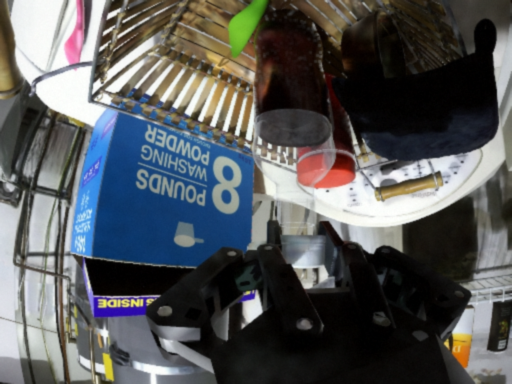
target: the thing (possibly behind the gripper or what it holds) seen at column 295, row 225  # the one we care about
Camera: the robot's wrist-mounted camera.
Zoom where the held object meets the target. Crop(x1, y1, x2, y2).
crop(240, 200, 340, 300)
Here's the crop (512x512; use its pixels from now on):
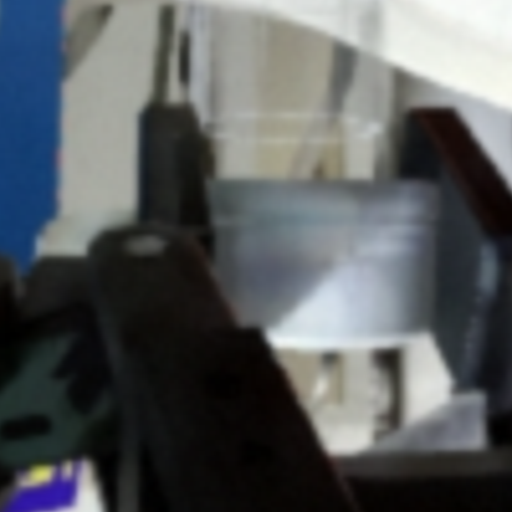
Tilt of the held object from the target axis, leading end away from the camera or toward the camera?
Toward
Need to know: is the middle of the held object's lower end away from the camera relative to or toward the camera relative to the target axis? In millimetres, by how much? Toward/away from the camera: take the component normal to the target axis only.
Can't tell exactly from this view: somewhere between 12.0 mm toward and 8.0 mm away. I'd look again from closer, or from another side.
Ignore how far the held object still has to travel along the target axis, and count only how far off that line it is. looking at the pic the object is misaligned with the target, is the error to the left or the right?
to the right
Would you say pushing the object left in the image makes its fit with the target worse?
No
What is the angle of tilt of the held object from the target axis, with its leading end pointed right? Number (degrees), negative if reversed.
0
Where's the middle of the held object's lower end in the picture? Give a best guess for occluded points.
[314, 182]
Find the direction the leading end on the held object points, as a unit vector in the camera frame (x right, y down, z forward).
[0.04, -0.98, 0.20]
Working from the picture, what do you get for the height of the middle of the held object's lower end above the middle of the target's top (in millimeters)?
7.8 mm
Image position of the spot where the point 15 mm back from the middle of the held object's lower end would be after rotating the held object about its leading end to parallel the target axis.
[311, 302]
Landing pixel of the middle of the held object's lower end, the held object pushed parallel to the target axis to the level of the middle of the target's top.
[315, 120]
